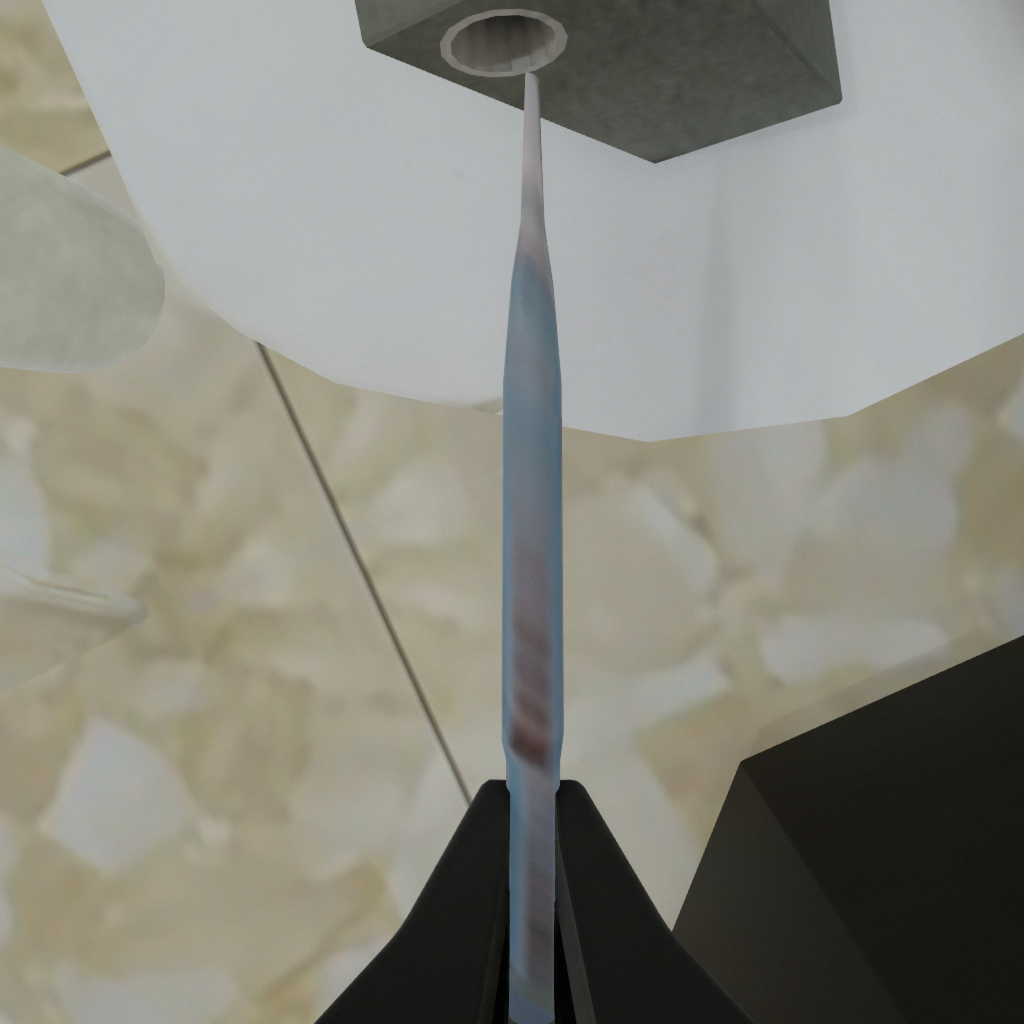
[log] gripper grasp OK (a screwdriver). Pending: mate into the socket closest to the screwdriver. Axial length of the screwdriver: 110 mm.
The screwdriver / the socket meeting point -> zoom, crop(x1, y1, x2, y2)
crop(270, 0, 800, 530)
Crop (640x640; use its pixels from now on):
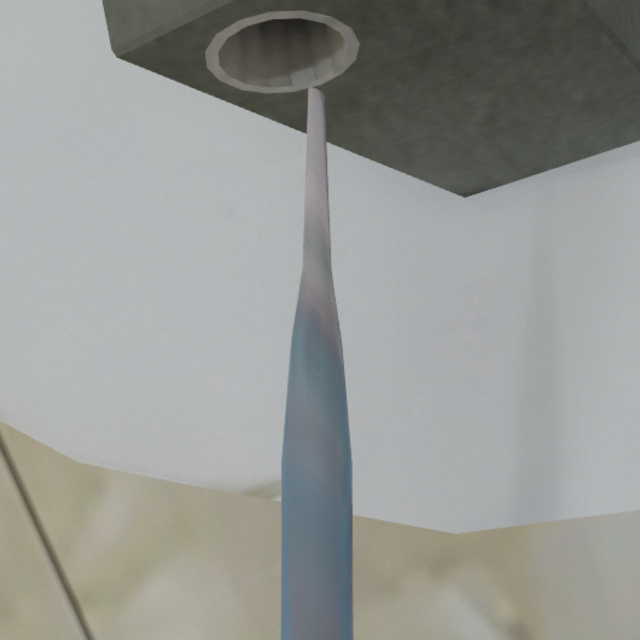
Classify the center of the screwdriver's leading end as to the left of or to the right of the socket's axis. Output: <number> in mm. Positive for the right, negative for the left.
2
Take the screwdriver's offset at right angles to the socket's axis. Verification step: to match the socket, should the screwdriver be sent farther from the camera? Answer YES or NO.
YES
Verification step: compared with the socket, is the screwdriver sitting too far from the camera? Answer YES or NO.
NO
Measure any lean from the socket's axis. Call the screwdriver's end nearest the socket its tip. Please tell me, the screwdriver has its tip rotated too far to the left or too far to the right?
Too far to the right.
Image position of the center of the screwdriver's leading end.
(316, 93)
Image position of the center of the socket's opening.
(283, 55)
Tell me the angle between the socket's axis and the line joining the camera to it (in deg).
69
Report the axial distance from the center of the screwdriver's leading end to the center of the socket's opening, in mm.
4
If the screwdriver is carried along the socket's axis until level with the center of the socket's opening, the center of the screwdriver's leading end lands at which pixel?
(307, 43)
